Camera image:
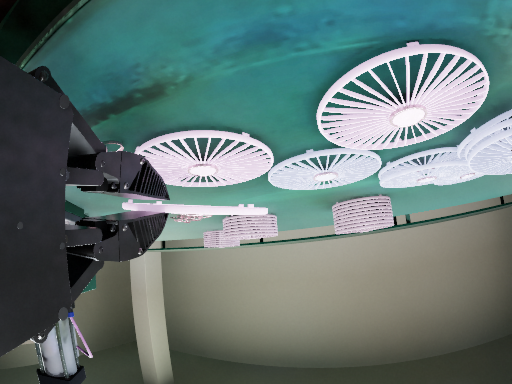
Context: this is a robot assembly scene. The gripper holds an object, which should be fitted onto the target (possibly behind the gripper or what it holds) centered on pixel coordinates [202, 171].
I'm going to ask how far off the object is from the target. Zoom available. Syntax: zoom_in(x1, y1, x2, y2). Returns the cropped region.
zoom_in(100, 100, 310, 310)
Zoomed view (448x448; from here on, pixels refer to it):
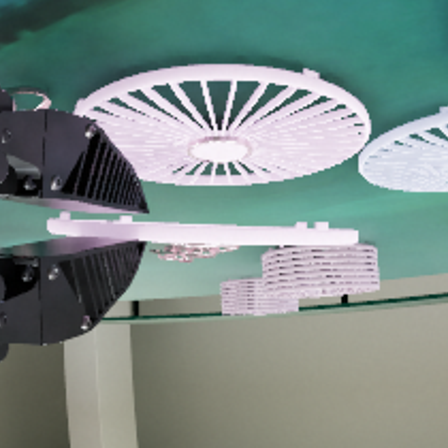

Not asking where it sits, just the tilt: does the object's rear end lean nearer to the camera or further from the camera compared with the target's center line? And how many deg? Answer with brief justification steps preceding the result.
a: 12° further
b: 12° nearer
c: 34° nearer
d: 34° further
If it were straight, the object would be seen about 78° from end-on
It's seen about 90° from end-on
Its rear end leans 90 - 78 = 12° further from the camera, so its leading end points nearer to the camera
Final answer: a

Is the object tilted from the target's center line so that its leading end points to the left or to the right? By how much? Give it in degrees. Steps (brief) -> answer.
Leading end at (203, 218)
10 mm back along its center line: (202, 240)
If it were straight, that would be at (203, 240)
The difference has a component of 1.2 px to the left
At about 2.18 px/mm, that's 1.2 / 2.18 = 0.6 mm
Its rear end leans asin(0.6 / 10) = 3° that way, so its leading end points to the right
Final answer: 3° right

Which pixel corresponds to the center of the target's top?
(219, 153)

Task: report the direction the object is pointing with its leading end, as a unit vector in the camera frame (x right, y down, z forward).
[0.03, -1.00, 0.06]

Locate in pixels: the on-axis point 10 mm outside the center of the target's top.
(219, 173)

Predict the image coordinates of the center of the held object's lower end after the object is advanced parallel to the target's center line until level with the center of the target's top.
(202, 155)
